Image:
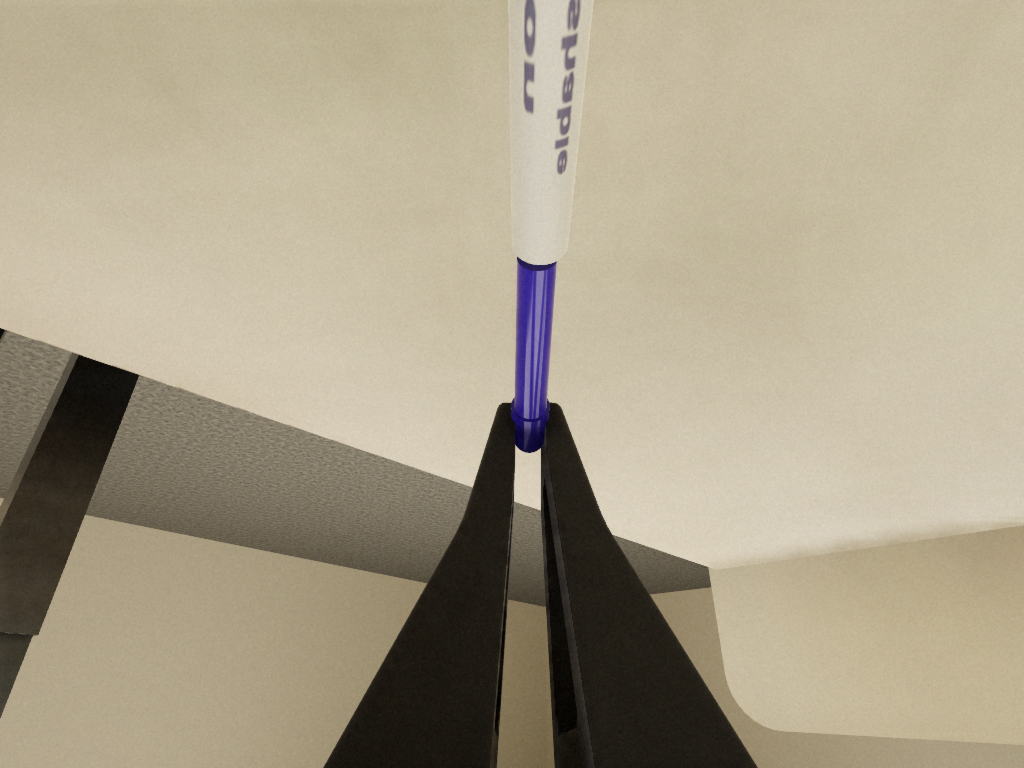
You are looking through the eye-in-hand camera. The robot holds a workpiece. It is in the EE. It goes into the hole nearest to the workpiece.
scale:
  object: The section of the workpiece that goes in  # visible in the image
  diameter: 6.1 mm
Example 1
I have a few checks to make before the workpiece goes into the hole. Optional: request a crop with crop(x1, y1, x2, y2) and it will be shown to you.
crop(450, 210, 650, 410)
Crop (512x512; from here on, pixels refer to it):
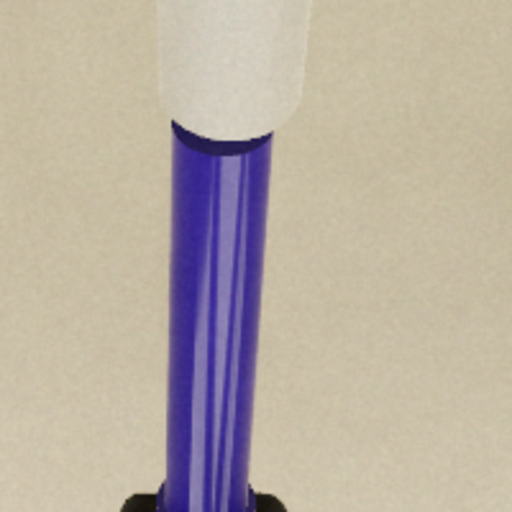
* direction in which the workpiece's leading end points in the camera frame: [0.00, -0.63, -0.77]
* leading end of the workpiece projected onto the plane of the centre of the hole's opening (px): (224, 94)
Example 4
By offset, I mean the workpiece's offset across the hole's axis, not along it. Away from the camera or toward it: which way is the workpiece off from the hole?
toward
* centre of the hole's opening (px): (230, 86)
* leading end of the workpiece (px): (222, 123)
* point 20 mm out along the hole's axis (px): (220, 293)
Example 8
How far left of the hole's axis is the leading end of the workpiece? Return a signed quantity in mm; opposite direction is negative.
0.3
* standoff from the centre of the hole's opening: 2.3 mm
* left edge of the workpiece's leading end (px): (171, 121)
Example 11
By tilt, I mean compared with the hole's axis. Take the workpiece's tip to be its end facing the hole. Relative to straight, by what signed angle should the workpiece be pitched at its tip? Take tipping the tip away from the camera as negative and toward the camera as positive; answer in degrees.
+9°
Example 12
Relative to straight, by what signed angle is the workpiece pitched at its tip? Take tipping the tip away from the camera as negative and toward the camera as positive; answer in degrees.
-9°
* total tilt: 9°
